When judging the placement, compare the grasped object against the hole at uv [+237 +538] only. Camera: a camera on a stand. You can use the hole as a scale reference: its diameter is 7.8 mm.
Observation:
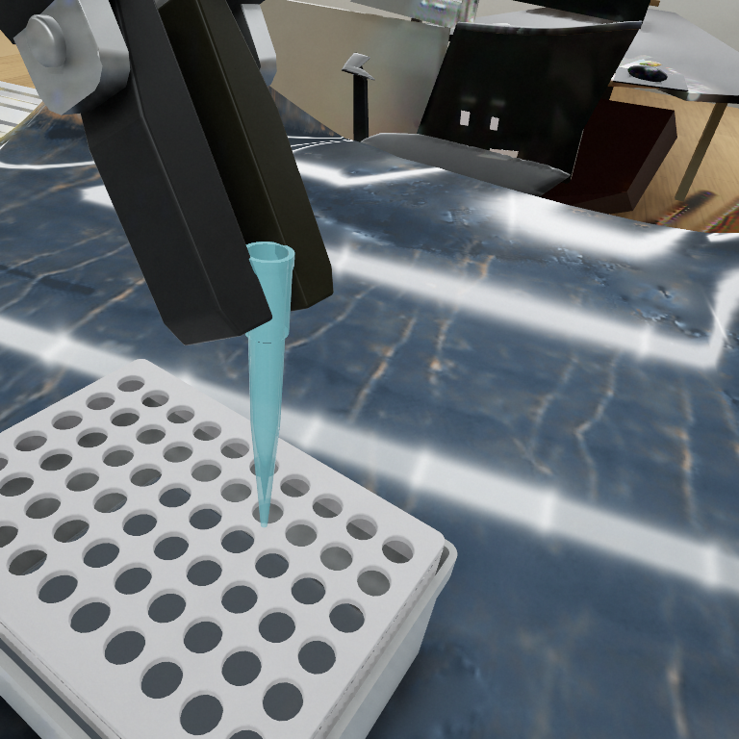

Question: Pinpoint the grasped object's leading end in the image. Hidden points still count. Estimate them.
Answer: (264, 525)
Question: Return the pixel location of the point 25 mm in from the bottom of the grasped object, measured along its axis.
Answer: (265, 445)
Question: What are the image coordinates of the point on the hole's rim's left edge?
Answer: (220, 539)
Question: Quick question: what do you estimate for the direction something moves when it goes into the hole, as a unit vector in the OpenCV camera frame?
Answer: [-0.11, 0.79, 0.60]
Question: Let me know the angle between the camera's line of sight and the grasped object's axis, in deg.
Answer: 42°
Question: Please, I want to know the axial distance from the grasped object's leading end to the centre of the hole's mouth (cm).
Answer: 0.1 cm
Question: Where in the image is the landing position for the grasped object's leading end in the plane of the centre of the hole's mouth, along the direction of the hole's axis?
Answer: (264, 529)
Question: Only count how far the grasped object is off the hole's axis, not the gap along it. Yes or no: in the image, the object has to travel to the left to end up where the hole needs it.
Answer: Yes
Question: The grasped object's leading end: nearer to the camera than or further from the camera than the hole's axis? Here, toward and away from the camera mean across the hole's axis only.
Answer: further
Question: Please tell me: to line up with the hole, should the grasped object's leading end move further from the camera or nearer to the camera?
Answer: nearer
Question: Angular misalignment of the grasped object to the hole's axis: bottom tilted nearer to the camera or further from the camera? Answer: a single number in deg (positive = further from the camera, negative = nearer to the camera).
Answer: -4
